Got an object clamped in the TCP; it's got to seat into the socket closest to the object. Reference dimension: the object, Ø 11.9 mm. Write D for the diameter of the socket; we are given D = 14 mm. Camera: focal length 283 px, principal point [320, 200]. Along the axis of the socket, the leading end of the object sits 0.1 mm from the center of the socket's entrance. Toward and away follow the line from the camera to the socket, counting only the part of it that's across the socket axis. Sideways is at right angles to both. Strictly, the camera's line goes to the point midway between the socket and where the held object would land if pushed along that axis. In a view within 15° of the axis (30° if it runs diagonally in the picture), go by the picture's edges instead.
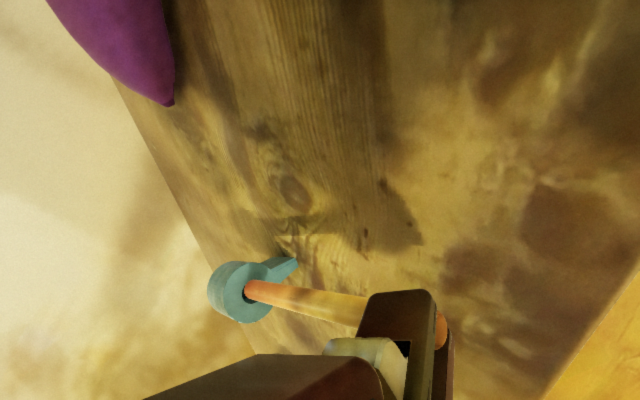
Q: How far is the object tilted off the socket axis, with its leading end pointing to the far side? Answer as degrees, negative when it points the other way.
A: -1

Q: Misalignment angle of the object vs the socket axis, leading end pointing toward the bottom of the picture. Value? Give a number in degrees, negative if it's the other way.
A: +1

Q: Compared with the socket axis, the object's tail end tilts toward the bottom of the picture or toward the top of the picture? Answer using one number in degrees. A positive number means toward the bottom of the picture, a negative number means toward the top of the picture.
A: -1
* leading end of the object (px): [251, 288]
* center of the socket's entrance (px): [252, 292]
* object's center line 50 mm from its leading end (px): [295, 298]
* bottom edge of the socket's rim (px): [248, 303]
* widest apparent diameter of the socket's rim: 23 px
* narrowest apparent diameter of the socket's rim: 20 px
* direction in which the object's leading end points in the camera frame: [-0.63, 0.14, 0.76]
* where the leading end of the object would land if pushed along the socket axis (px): [251, 288]
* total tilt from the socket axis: 1°
